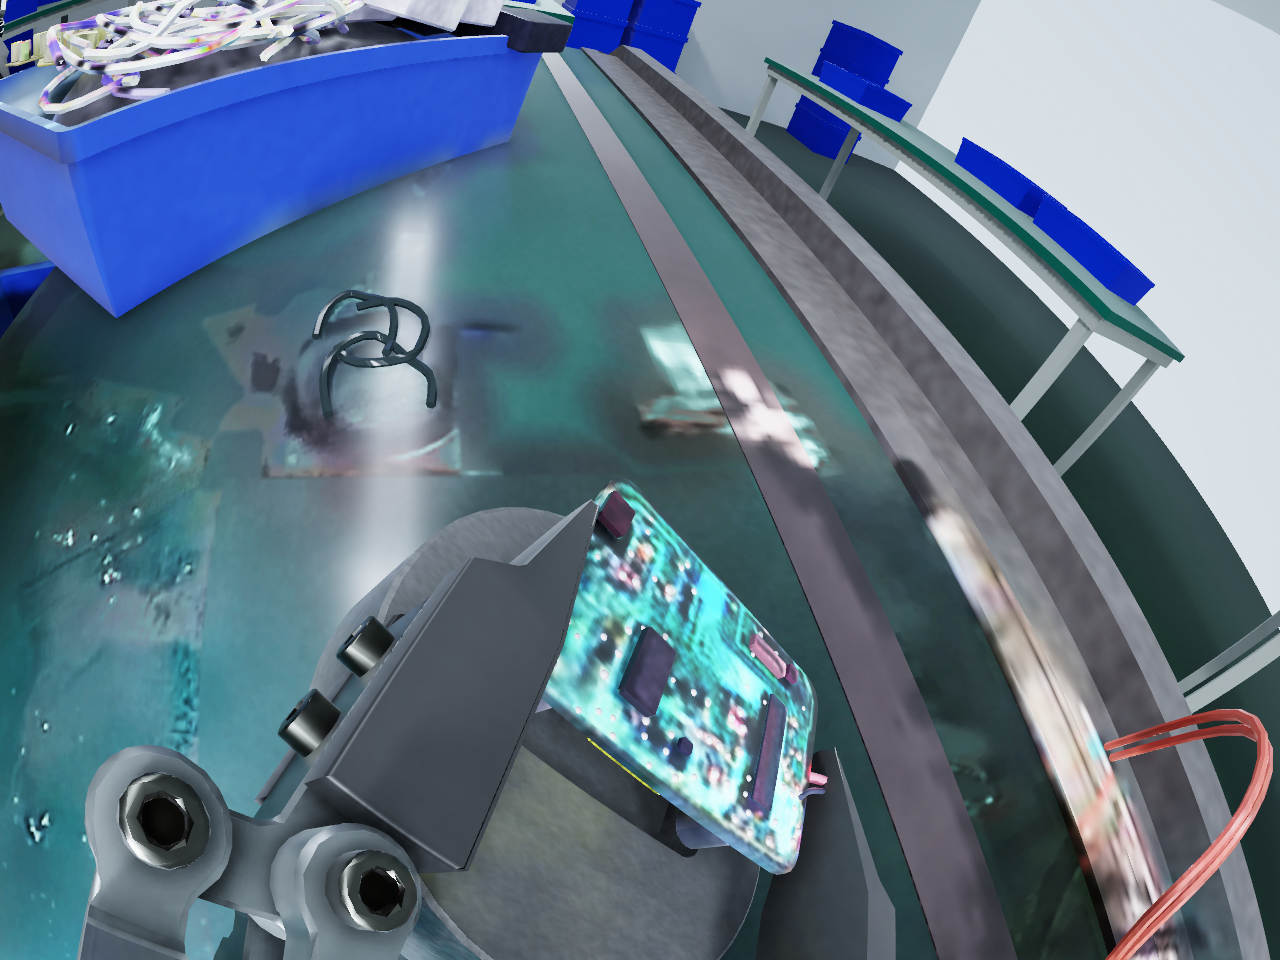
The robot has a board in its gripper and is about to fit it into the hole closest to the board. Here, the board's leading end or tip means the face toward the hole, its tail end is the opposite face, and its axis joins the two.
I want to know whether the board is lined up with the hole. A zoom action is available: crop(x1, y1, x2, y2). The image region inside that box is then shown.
crop(280, 340, 900, 960)
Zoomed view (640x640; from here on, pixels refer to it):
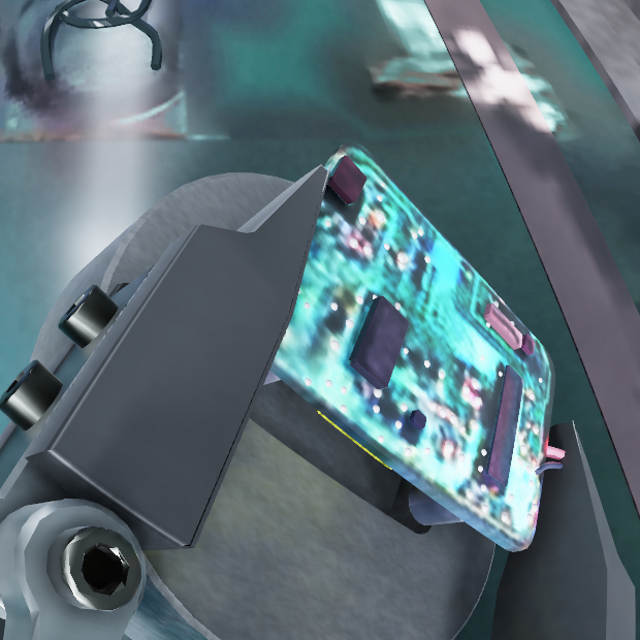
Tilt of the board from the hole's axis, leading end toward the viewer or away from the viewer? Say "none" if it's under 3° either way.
Away
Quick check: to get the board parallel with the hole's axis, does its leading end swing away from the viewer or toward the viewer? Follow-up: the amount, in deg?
5.2° toward
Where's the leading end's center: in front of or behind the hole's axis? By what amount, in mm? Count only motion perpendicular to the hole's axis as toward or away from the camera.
6.4 mm in front
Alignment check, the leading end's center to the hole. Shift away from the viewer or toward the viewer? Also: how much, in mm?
6.4 mm away
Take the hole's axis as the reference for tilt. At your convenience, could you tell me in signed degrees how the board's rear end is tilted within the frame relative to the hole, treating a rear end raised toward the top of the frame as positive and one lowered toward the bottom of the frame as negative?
-4.8°
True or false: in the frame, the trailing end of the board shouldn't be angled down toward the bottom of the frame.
True
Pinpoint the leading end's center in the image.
[353, 394]
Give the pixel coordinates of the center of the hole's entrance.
[348, 411]
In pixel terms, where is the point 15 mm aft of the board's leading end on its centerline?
[419, 375]
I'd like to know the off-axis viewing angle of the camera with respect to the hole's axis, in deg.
50.0
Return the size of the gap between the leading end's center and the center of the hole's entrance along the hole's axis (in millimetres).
7.9
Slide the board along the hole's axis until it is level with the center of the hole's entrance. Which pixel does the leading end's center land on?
[321, 406]
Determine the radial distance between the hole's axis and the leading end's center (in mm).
6.9
